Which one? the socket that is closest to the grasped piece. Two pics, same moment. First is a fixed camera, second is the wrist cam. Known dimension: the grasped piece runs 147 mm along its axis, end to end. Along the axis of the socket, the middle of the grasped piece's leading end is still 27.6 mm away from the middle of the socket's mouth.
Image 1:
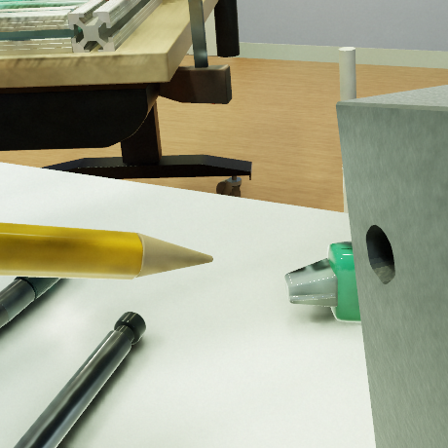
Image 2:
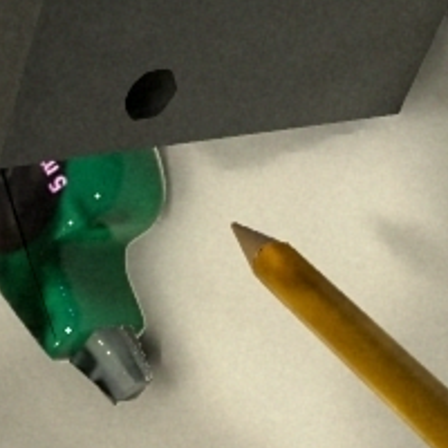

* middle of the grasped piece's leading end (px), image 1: (212, 259)
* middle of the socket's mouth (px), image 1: (379, 254)
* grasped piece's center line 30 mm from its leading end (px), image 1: (28, 249)
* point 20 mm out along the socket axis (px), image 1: (268, 279)
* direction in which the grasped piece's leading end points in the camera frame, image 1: [0.85, 0.14, 0.51]
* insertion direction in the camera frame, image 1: [0.95, -0.16, 0.26]
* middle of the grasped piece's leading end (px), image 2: (232, 224)
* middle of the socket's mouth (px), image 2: (151, 94)
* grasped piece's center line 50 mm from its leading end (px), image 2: (398, 379)
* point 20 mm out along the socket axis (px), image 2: (229, 168)
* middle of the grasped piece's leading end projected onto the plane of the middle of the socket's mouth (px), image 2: (124, 121)
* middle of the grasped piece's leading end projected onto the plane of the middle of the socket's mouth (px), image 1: (364, 227)
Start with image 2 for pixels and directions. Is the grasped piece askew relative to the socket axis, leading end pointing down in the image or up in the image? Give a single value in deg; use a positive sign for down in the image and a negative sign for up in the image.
0.7
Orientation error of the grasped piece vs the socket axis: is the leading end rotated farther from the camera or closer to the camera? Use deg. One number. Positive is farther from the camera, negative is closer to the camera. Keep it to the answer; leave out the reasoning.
23.4
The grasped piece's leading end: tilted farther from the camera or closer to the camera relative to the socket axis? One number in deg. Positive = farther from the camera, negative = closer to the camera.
23.4
